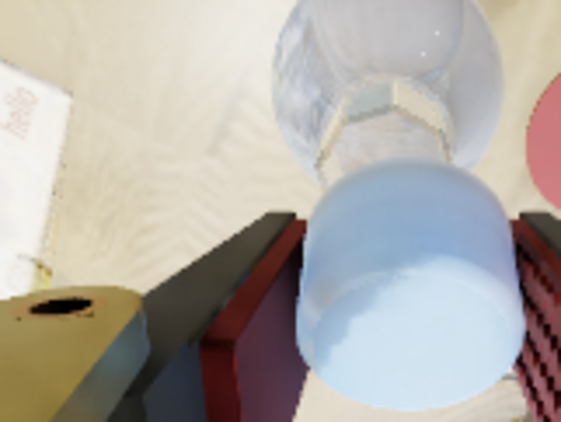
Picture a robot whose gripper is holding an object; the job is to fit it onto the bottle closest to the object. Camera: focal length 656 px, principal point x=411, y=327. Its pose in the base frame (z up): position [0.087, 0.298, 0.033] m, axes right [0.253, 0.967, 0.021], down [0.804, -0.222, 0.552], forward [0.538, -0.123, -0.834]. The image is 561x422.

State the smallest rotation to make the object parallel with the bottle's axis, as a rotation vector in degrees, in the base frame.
[-4, -13, 0]
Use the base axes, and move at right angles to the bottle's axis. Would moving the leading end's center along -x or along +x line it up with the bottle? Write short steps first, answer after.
Move right ≈ -3.7 mm, along [0.26, 0.97, 0.00]
Move to the far side ≈ -1.9 mm, along [0.97, -0.26, 0.00]
x: -3.7 × 0.26 + -1.9 × 0.97 = -2.8 mm
Final answer: -x
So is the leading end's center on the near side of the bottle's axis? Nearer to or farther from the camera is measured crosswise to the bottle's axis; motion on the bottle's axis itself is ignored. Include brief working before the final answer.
Leading end at x=408, y=241, bottle at x=386, y=176
Gap along the axis ≈ 23.1 mm
Pushed straight on, it lands at x=406, y=186
Its miss has a component of 10.0 px to the far side
Scale that way ≈ 5.15 px/mm
Offset = 10.0 / 5.15 = 1.9 mm
Final answer: No
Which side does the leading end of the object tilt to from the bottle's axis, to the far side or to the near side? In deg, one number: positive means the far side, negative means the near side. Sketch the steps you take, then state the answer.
Leading end at x=408, y=241
20 mm back along its center line: x=410, y=334
If it were straight, that would be at x=411, y=308
The difference has a component of 29.0 px to the far side
At about 6.25 px/mm, that's 29.0 / 6.25 = 4.6 mm
Its back end leans asin(4.6 / 20) = 13° that way, so its leading end points to the near side
Final answer: -13
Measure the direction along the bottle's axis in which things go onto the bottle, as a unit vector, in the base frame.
[0.00, 0.00, -1.00]
